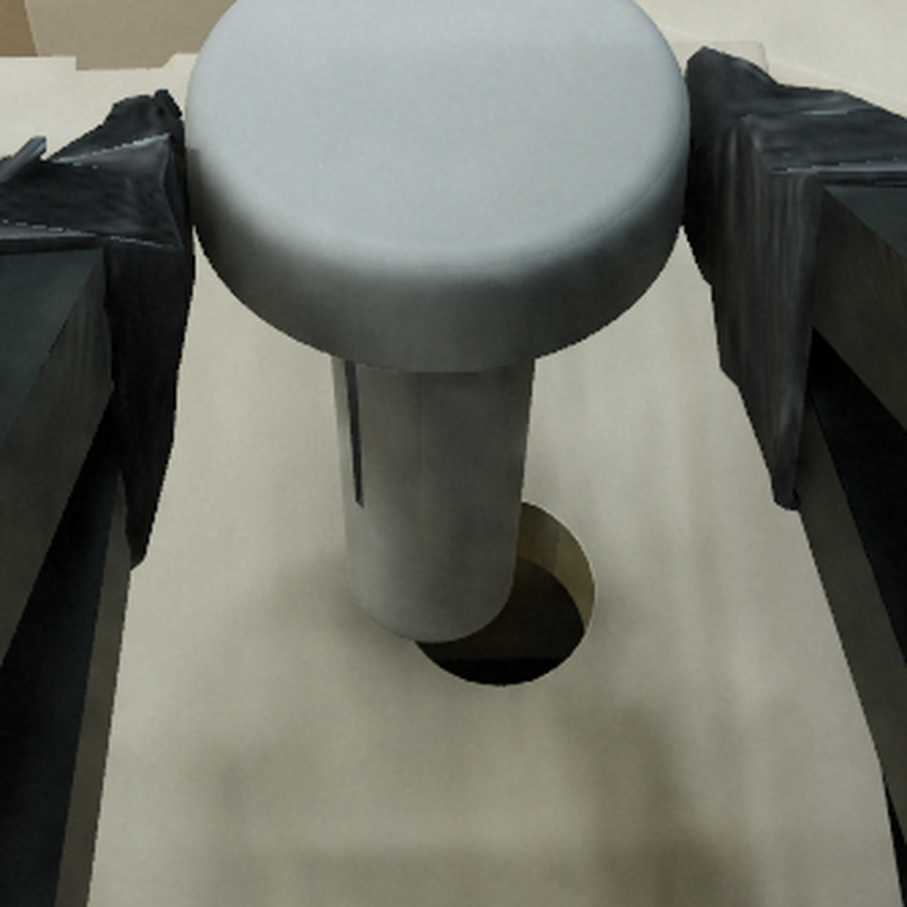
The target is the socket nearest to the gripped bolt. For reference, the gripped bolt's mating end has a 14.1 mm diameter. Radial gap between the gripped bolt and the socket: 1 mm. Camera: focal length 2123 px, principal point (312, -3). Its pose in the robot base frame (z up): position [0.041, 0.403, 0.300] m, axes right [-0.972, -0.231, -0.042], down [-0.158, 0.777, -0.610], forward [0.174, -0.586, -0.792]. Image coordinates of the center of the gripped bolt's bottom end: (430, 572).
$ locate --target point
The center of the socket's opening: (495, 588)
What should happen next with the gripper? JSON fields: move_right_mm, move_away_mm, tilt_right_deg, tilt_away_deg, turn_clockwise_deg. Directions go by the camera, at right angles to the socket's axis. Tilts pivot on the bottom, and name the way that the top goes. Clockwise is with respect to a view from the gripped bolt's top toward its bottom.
{"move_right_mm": 5.4, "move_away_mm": -0.1, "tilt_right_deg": 0, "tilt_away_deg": -12, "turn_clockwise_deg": 0}
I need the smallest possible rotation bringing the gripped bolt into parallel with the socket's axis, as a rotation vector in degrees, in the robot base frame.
[-12, -2, 0]
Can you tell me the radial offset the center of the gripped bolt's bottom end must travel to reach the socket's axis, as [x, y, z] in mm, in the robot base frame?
[-5.4, -0.7, 0.0]
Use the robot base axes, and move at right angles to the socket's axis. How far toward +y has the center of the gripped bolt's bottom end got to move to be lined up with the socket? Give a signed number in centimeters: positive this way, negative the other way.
-0.07
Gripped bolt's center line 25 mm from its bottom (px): (432, 378)
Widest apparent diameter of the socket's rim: 198 px
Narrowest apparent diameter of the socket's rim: 186 px
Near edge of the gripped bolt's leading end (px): (427, 645)
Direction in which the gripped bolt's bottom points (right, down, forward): [0.03, 0.76, 0.65]
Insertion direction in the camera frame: [0.04, 0.61, 0.79]
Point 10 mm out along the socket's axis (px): (499, 539)
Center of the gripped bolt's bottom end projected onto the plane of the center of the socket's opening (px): (430, 583)
